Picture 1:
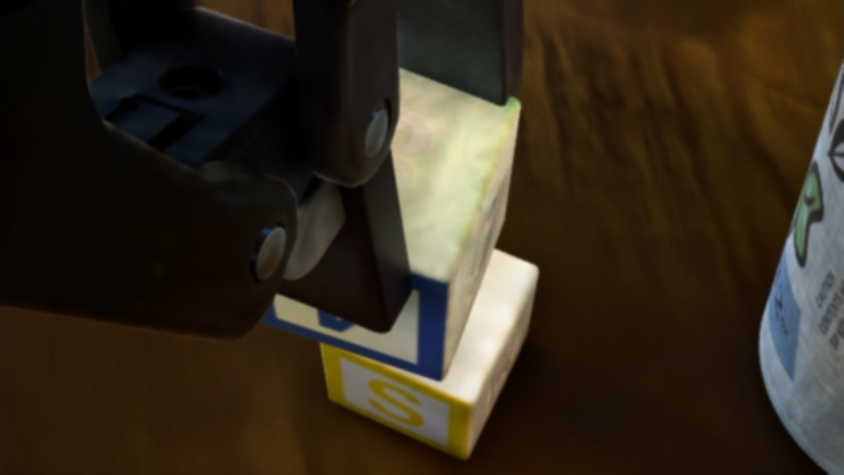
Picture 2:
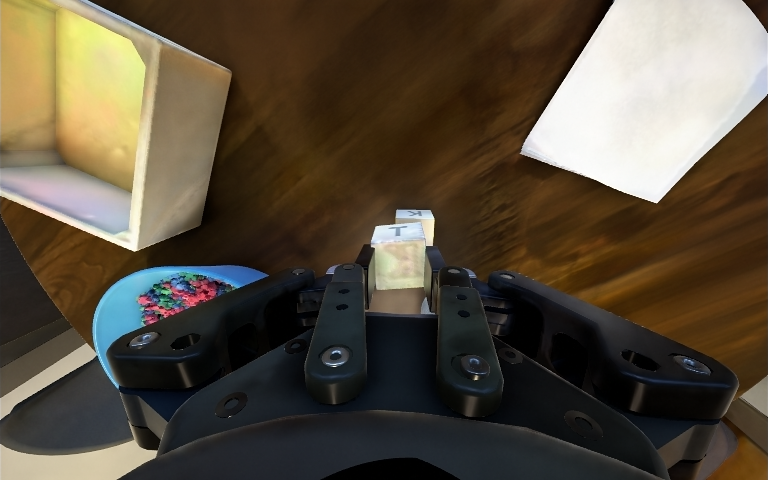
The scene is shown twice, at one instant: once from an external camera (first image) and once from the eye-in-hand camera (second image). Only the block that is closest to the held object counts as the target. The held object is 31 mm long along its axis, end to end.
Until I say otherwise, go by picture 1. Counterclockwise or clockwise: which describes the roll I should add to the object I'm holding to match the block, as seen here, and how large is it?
Clockwise, 6.2°.
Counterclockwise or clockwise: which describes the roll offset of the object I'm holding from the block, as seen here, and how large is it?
Counterclockwise, 6.2°.
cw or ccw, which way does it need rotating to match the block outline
cw
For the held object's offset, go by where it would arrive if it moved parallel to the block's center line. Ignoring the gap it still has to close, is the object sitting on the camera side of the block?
Yes
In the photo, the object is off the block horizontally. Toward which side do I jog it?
The right side
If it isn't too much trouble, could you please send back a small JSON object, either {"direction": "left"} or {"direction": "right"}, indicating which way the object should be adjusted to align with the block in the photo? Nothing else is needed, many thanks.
{"direction": "right"}
